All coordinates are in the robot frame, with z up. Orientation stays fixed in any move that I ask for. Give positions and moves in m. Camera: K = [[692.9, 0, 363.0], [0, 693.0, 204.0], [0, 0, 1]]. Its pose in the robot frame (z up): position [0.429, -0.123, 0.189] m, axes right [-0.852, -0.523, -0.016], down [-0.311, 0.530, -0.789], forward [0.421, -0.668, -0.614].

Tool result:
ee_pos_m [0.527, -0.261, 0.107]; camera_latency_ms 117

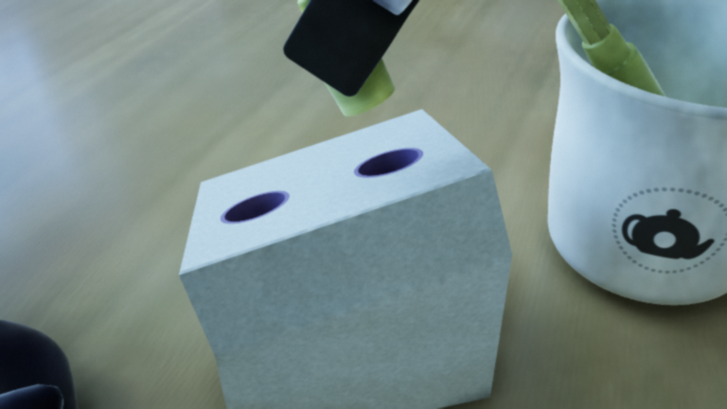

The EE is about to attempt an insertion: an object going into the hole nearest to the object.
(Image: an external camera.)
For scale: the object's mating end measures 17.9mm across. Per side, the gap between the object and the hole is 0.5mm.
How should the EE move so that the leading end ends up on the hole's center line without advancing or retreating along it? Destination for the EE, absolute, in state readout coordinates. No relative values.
[0.533, -0.270, 0.104]

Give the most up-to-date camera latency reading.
117 ms
